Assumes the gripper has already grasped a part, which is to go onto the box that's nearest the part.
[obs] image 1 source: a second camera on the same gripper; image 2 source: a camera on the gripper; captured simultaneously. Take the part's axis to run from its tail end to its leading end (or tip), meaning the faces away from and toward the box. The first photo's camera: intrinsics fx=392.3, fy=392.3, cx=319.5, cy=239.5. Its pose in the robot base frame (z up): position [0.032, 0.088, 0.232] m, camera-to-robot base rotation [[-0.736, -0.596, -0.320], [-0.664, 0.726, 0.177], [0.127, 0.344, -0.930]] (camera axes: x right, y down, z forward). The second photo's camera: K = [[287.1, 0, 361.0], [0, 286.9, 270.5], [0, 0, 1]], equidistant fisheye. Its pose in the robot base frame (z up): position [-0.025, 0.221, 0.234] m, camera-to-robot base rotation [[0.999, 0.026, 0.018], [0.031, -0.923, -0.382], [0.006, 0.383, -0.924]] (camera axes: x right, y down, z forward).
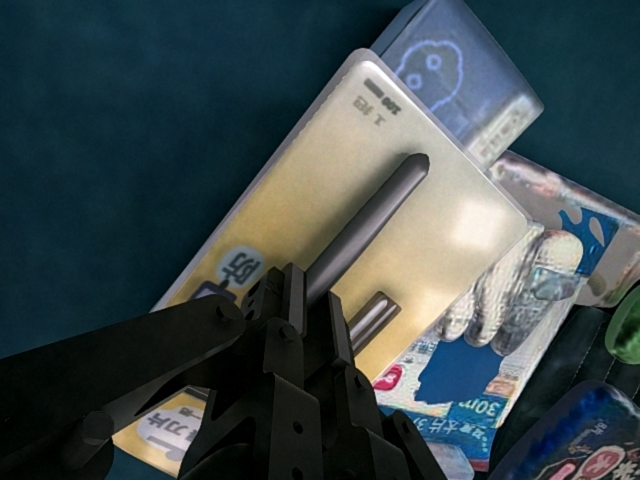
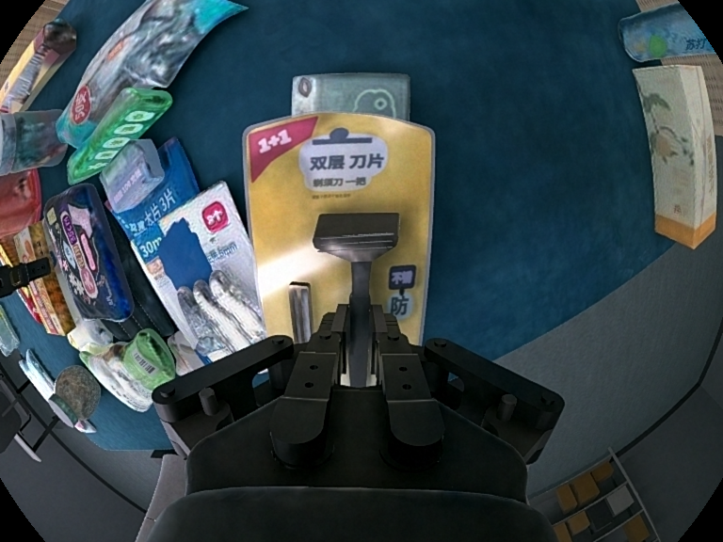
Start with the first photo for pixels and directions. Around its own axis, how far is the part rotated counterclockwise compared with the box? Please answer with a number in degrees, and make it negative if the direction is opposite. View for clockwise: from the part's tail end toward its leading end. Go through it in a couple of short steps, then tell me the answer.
Across its leading end, its midline runs from (189,257) to (378,379)
Matched to the box, that would run from (191,254) to (376,381)
So it's rolled about 2° counterclockwise
So: 2
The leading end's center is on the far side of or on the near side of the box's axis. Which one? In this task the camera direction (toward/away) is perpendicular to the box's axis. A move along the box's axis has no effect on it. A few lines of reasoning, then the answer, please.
The first photo: leading end at (293,324), box at (298,267)
The second photo: leading end at (341,291), box at (345,275)
Let g be the gap along the axis, d the offset away from the first photo's camera, and s the offset to the right in the first photo
s ≈ -6.3 mm
In the first photo it looks 22.5 mm out along the axis: 0.42 g + 0.91 d + 0.03 s = 22.5
In the second photo it looks 9.1 mm out along the axis: 0.4 g - 0.54 d + 0.74 s = 9.1
Solving: g = 41.9 mm, d = 5.6 mm
So: Far side
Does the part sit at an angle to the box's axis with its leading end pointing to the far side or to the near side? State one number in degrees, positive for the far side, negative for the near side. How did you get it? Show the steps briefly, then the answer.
If it were straight, the part would be seen about 32° from end-on
It's seen about 33° from end-on
Its tail end leans 33 - 32 = 1° to the far side, so its leading end points to the near side
So: -1
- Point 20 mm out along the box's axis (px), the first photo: (302,285)
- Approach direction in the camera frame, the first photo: [-0.13, -0.34, 0.93]
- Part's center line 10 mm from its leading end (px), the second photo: (340,300)
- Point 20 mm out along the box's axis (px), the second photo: (343,288)
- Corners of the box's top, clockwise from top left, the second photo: (289,73), (411,74), (385,407), (305,405)
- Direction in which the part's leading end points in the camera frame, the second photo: [0.00, -0.38, 0.93]
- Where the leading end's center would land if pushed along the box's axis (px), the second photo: (345,264)
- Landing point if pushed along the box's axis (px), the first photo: (288,279)
